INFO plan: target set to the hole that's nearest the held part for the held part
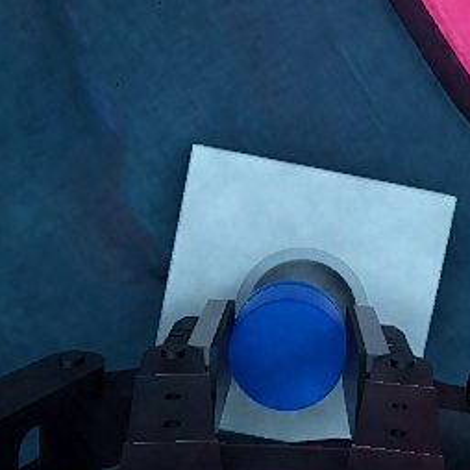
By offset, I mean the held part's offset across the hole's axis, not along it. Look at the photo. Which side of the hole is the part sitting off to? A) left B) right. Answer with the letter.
A
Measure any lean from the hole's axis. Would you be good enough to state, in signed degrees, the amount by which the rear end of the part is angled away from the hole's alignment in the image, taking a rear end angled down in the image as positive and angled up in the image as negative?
+5°
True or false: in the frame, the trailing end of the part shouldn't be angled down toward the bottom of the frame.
True
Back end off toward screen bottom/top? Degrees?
Toward screen bottom, 5°
